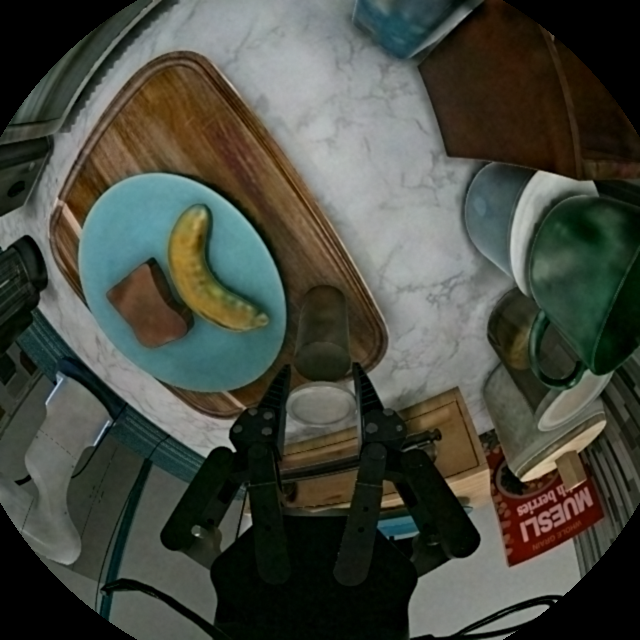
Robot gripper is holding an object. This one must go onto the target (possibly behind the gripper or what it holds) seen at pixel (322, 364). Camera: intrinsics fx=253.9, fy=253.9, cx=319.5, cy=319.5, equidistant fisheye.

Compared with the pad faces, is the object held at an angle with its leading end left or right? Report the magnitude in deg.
Hard to tell from this view: somewhere between 14° left and 14° right. I'd look again from closer, or from another side.
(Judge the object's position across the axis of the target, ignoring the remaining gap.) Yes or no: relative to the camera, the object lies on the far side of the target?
Yes
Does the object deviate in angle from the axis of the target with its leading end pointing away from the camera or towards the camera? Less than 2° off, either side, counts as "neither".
neither
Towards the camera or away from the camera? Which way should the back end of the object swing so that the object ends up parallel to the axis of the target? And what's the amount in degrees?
0°
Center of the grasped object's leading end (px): (321, 403)
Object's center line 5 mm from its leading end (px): (321, 410)
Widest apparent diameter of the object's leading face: 69 px
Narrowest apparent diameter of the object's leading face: 41 px
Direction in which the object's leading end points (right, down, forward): [0.01, -0.58, 0.82]
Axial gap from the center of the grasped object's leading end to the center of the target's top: 29 mm
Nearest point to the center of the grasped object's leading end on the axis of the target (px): (320, 398)
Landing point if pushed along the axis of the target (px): (322, 369)
